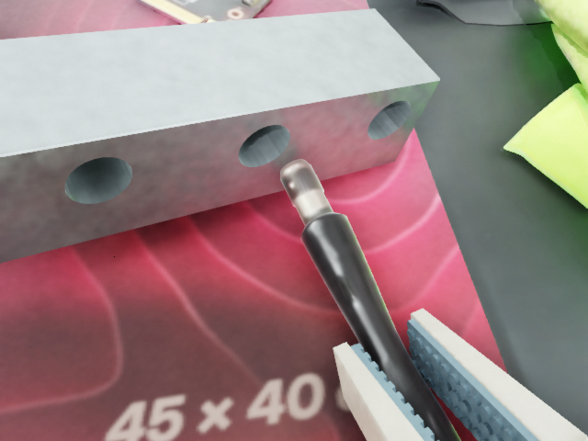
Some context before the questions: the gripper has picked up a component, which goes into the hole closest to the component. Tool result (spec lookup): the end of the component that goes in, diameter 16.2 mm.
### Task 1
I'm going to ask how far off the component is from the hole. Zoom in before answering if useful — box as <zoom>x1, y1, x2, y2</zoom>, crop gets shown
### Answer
<zoom>150, 60, 410, 320</zoom>
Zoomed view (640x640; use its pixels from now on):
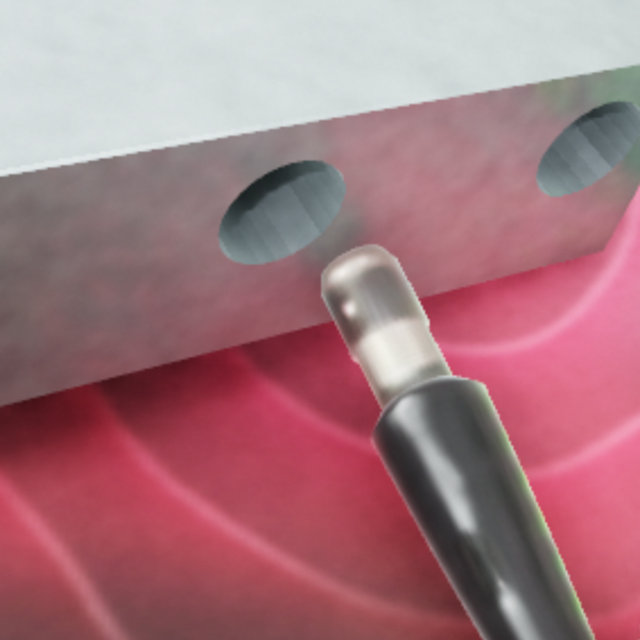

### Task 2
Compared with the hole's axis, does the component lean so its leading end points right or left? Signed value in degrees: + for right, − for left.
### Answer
7

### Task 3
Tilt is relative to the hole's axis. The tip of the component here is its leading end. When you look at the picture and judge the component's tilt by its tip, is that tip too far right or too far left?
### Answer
The tip is too far right.
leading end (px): (353, 265)
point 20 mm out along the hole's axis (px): (358, 331)

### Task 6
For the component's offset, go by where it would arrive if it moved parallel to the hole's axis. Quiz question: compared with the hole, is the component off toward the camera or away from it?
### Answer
Away from it

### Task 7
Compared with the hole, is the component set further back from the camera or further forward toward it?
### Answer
Further back
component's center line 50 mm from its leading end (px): (518, 601)
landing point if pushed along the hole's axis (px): (343, 250)

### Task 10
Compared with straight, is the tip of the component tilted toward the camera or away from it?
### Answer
The tip is tilted 6° toward the camera.

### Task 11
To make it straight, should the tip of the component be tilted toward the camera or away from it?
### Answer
The tip should be tilted 6° away from the camera.
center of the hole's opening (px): (282, 214)
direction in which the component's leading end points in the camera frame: [-0.40, -0.85, 0.35]
